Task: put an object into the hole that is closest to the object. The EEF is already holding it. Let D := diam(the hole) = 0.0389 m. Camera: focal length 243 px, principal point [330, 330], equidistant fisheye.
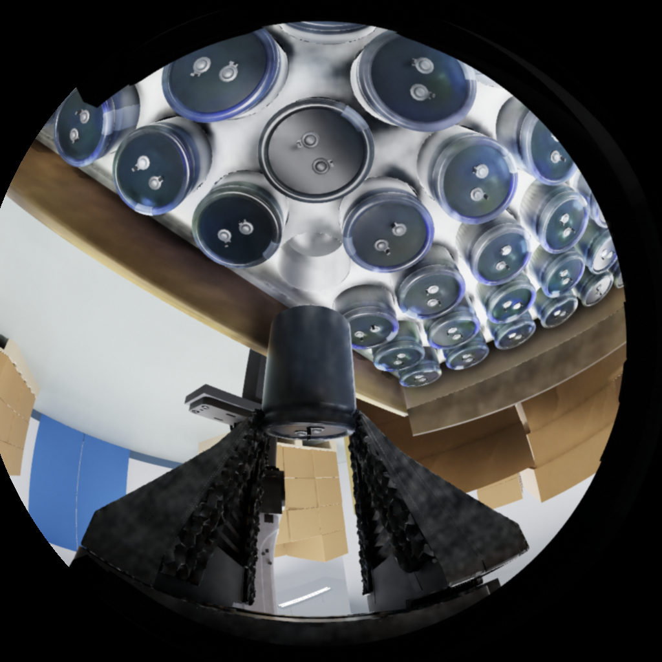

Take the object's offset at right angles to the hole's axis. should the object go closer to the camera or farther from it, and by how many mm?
closer to the camera, 14.2 mm
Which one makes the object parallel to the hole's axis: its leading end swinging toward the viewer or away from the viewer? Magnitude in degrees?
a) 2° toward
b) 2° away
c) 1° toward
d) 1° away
b
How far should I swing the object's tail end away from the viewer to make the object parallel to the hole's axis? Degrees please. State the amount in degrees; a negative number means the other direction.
-2
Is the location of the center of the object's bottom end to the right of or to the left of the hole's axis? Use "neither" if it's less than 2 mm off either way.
neither
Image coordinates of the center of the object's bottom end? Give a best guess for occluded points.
[310, 328]
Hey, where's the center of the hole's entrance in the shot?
[313, 264]
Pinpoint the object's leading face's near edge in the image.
[311, 302]
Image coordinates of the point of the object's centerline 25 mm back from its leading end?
[309, 376]
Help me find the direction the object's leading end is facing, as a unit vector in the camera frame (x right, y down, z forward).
[-0.03, -0.83, 0.56]
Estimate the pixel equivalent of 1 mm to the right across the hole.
1.9
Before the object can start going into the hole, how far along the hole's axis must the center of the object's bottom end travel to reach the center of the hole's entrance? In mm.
31.5 mm
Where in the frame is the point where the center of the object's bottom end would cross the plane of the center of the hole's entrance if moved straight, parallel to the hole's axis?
[312, 284]
